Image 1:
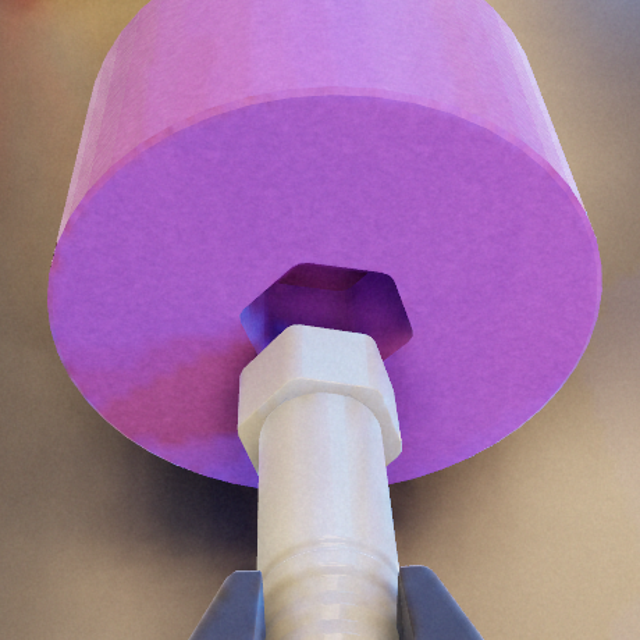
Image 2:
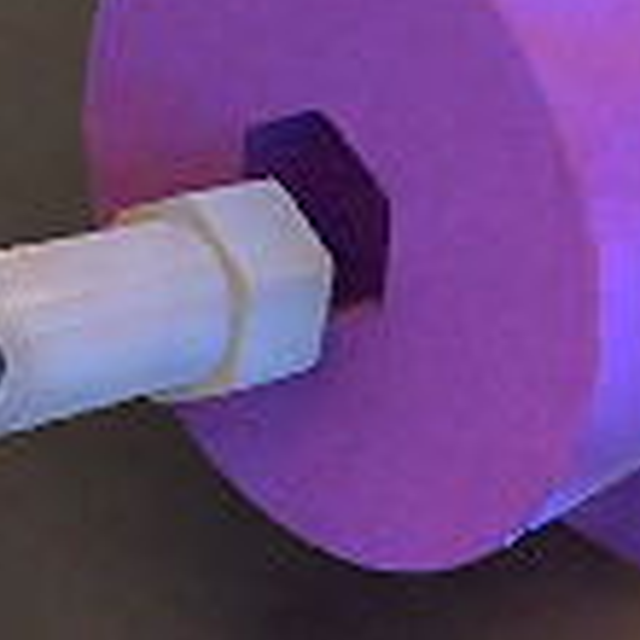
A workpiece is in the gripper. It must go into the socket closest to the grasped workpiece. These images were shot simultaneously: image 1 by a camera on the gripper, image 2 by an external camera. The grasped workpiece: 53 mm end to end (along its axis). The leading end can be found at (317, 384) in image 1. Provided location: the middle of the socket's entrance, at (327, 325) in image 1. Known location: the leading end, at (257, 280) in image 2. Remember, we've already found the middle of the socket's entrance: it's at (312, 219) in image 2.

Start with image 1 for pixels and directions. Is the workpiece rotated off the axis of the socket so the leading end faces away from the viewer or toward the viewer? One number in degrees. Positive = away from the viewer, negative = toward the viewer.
9
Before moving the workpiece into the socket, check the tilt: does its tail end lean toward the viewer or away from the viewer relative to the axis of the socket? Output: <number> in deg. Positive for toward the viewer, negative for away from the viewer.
9
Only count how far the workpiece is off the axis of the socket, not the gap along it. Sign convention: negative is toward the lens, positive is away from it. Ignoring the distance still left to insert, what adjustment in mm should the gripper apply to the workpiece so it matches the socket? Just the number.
-7.9
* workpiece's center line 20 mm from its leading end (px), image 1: (323, 493)
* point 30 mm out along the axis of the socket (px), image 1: (340, 520)
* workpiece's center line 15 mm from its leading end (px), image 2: (137, 309)
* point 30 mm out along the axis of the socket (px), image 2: (45, 316)
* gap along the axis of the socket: 3.0 mm
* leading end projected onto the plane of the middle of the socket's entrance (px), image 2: (281, 271)
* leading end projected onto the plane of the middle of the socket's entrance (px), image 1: (316, 368)
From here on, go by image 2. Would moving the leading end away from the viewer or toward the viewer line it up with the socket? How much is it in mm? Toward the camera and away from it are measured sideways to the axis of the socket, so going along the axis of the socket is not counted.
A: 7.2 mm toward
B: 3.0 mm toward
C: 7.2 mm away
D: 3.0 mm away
A
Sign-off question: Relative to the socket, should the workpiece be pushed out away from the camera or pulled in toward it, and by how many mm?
In toward the camera, 7.2 mm
